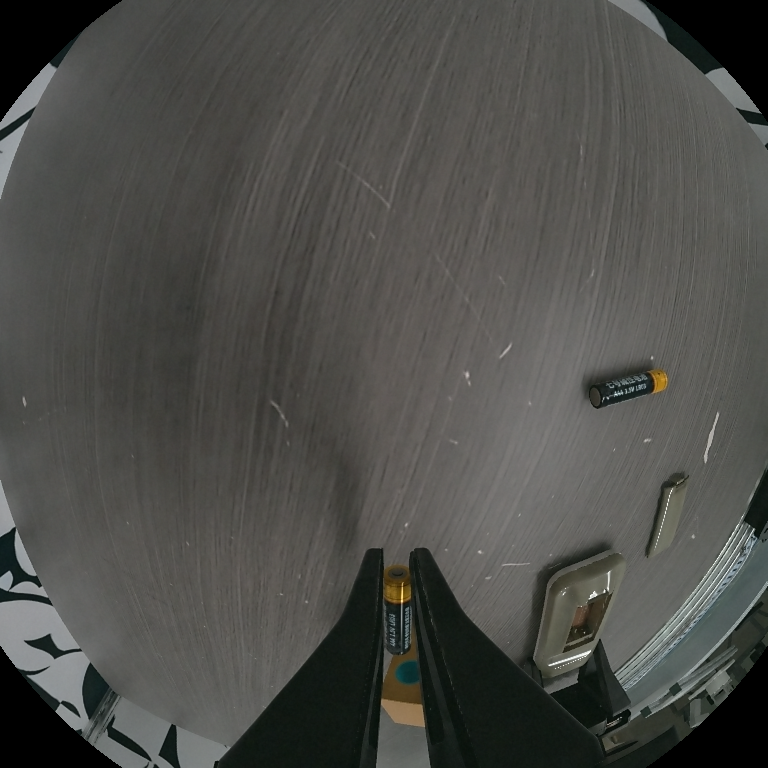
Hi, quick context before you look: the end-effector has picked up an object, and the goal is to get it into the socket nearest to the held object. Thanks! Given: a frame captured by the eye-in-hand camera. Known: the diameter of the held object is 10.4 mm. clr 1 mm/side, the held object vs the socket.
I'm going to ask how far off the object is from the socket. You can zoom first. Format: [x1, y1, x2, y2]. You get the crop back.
[340, 580, 490, 730]
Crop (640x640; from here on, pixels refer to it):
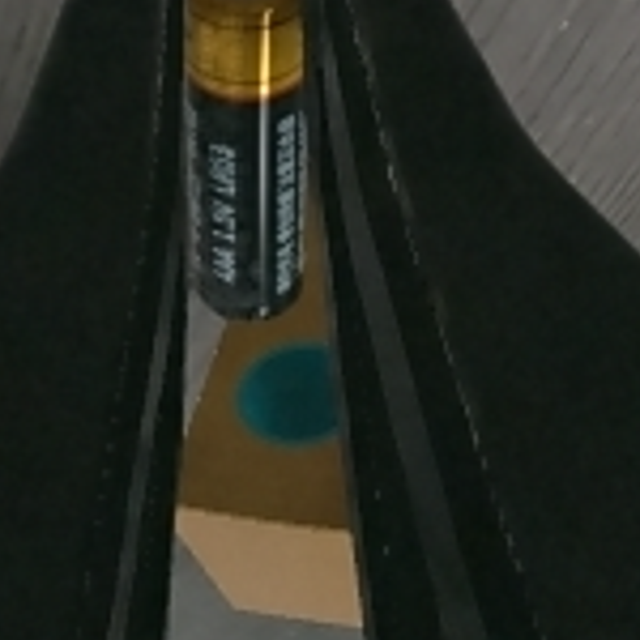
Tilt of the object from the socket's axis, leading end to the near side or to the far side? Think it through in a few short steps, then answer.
If it were straight, the object would be seen about 32° from end-on
It's seen about 37° from end-on
Its back end leans 37 - 32 = 5° to the far side, so its leading end points to the near side
=> near side
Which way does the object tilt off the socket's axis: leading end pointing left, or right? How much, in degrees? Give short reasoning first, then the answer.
Leading end at (249, 286)
30 mm back along its center line: (247, 85)
If it were straight, that would be at (185, 120)
The difference has a component of 70.6 px right
At about 11.96 px/mm, that's 70.6 / 11.96 = 5.9 mm
Its back end leans asin(5.9 / 30) = 11° that way, so its leading end points left
=> 11° left
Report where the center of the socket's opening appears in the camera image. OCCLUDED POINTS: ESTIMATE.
(300, 393)
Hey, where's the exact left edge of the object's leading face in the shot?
(196, 297)
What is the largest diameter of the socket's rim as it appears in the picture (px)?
113
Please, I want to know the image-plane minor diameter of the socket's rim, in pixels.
88
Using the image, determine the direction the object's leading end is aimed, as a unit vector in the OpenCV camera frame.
[0.03, 0.99, 0.10]
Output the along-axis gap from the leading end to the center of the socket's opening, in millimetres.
27.5
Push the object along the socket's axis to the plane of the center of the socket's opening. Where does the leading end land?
(293, 395)
